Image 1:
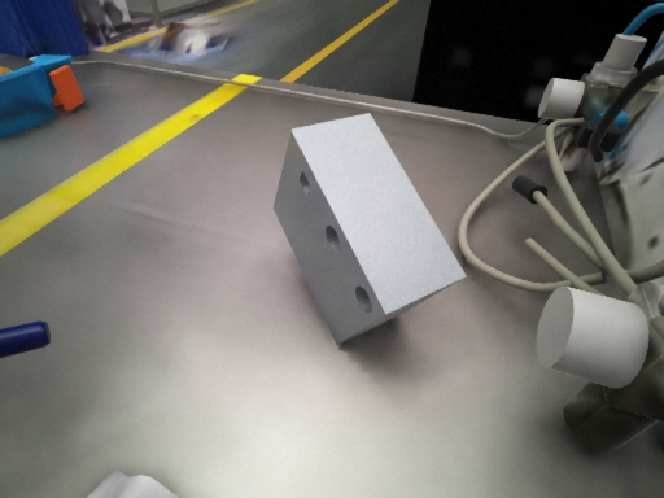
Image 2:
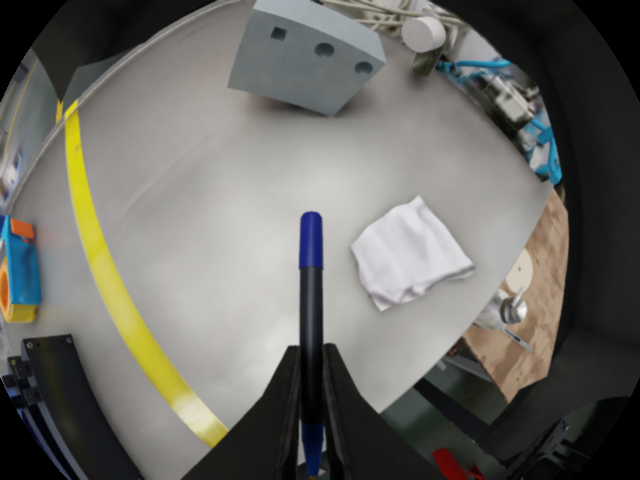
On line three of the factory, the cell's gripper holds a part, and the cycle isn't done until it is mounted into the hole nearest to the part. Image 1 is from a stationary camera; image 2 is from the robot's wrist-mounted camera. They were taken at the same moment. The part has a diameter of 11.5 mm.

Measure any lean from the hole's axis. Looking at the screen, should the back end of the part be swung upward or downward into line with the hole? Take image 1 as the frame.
downward
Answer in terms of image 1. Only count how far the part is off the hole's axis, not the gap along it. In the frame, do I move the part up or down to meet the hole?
down
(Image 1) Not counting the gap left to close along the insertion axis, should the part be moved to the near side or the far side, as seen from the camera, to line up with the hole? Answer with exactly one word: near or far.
near
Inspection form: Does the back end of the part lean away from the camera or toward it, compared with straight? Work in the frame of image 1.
The back end leans 8° toward the camera.
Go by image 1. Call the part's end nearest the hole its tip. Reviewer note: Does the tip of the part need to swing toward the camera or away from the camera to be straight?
The tip needs to swing 8° toward the camera.
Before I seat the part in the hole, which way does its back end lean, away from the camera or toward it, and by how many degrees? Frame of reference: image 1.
Toward the camera, by 8 degrees.
